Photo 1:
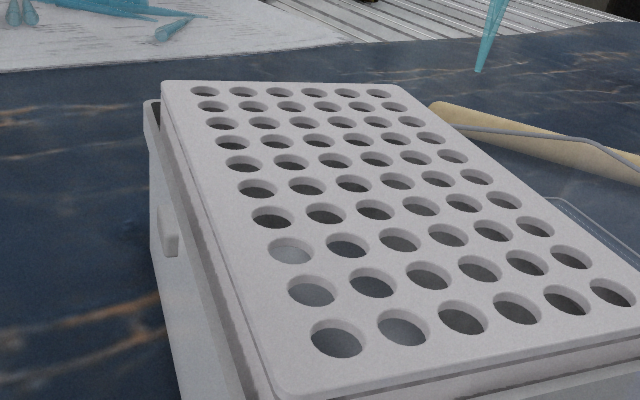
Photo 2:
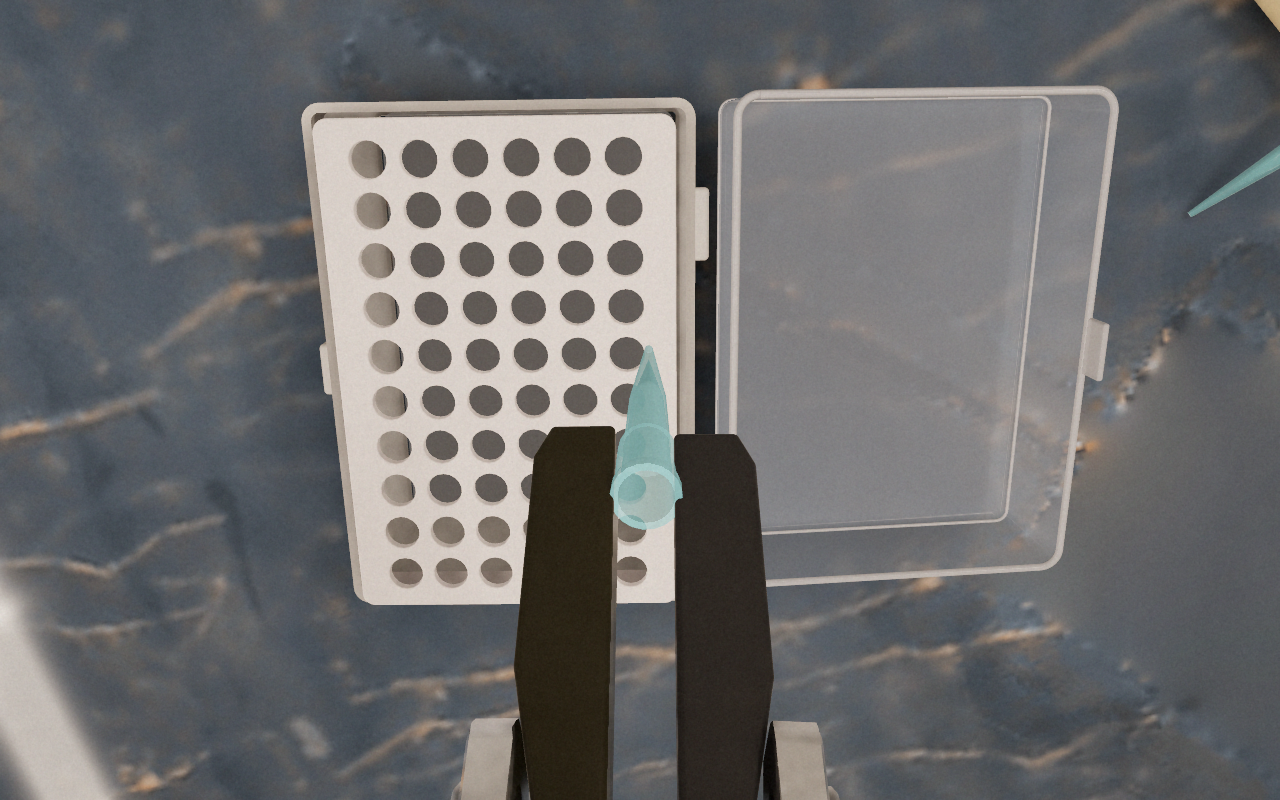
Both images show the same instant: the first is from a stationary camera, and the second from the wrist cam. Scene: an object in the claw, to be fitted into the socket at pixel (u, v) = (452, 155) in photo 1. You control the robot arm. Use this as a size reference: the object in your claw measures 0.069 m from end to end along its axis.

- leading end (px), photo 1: (477, 71)
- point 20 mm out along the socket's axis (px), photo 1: (475, 78)
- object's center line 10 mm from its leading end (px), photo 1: (490, 30)
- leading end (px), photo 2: (648, 349)
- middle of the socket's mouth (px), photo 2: (626, 354)
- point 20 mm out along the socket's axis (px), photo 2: (624, 379)
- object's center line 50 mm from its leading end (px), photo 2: (647, 440)
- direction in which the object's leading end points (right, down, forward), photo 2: [0.01, -0.32, 0.95]
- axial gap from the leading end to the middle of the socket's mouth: 19.6 mm
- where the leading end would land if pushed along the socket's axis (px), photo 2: (648, 327)
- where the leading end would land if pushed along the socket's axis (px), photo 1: (455, 144)

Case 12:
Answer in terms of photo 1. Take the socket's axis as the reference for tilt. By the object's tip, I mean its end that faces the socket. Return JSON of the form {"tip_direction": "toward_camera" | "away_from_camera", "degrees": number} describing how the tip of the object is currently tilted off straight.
{"tip_direction": "away_from_camera", "degrees": 1.6}

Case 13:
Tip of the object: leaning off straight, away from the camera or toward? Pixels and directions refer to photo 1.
Away

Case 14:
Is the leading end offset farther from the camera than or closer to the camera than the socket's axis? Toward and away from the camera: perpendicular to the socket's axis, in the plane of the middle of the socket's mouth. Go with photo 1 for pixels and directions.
farther

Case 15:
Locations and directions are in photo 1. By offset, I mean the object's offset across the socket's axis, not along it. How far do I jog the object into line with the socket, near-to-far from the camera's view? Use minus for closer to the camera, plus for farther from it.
-7.8 mm

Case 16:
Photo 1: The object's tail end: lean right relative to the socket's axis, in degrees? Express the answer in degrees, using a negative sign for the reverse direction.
0.9
